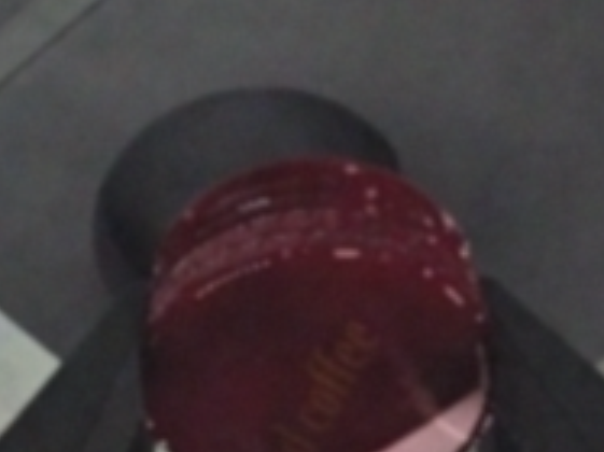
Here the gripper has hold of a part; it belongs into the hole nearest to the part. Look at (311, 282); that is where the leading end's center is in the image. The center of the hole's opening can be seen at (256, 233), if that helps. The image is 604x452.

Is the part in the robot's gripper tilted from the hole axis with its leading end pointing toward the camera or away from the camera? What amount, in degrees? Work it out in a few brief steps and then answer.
Leading end at (311, 282)
10 mm back along its center line: (315, 345)
If it were straight, that would be at (322, 340)
The difference has a component of 3.5 px away from the camera
At about 7.26 px/mm, that's 3.5 / 7.26 = 0.5 mm
Its back end leans asin(0.5 / 10) = 3° that way, so its leading end points toward the camera
=> Toward, 3°

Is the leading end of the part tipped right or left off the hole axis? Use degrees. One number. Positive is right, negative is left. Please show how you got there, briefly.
Leading end at (311, 282)
10 mm back along its center line: (315, 345)
If it were straight, that would be at (322, 340)
The difference has a component of 7.9 px left
At about 9.03 px/mm, that's 7.9 / 9.03 = 0.9 mm
Its back end leans asin(0.9 / 10) = 5° that way, so its leading end points right
=> 5

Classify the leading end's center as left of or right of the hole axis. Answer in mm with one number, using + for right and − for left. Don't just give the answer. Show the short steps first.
Leading end at (311, 282), hole at (256, 233)
Gap along the axis ≈ 11.4 mm
Pushed straight in, it lands at (300, 227)
Its miss has a component of 45.0 px right
Scale that way ≈ 7.49 px/mm
Offset = 45.0 / 7.49 = 6.0 mm
=> 6.0
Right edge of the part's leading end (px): (469, 267)
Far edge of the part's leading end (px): (327, 397)
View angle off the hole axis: 35°
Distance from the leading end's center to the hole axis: 6.0 mm
